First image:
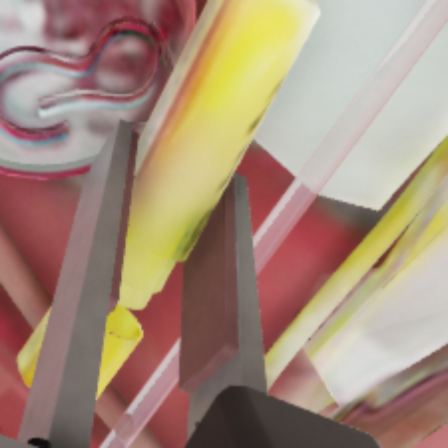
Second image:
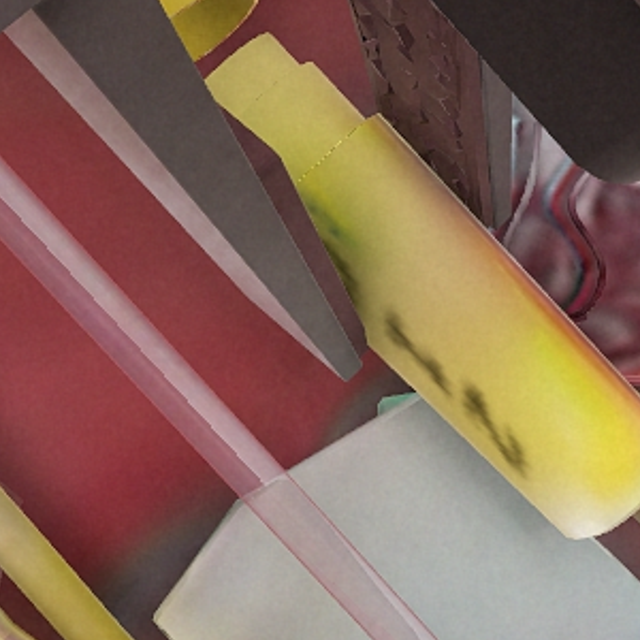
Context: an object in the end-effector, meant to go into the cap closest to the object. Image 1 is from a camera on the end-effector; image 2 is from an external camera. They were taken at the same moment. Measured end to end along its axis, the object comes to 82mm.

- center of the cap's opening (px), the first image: (104, 310)
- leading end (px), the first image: (116, 290)
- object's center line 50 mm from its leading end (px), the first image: (207, 114)
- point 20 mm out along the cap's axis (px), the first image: (147, 250)
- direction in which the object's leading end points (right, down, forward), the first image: [-0.43, 0.86, 0.29]
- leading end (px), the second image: (223, 77)
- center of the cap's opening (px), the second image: (185, 38)
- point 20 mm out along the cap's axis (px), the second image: (287, 165)
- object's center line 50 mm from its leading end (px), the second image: (482, 343)
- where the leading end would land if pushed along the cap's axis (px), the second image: (189, 35)
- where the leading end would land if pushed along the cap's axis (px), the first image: (102, 309)

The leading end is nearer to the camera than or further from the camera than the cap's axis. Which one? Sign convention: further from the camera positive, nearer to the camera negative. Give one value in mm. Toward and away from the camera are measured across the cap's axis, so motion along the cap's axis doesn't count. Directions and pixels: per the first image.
-0.4

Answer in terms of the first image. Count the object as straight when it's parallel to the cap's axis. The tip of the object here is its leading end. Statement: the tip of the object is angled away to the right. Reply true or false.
true

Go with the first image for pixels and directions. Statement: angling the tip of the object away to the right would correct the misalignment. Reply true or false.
false

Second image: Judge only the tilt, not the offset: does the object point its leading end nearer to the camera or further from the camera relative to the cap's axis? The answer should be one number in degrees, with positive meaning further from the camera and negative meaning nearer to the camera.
-4
